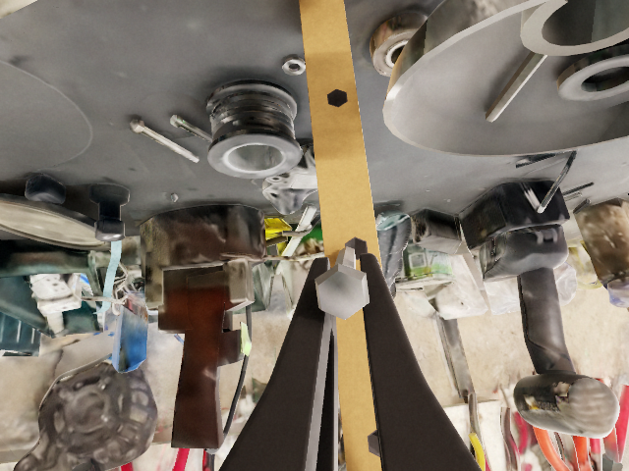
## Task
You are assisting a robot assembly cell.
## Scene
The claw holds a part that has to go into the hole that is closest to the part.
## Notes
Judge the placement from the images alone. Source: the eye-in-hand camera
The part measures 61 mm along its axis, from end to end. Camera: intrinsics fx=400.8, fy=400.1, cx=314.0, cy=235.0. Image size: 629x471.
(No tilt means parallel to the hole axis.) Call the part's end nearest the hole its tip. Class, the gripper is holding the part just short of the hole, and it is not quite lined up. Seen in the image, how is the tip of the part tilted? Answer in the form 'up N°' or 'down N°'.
up 20°
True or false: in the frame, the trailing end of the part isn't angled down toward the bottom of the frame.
False
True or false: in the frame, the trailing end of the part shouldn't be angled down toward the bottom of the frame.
True
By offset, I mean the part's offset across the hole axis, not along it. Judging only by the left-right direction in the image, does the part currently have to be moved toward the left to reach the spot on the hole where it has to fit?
No
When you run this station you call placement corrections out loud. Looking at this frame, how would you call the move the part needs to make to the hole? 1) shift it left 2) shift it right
2
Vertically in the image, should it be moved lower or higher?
Higher
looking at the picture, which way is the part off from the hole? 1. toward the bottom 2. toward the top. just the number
1
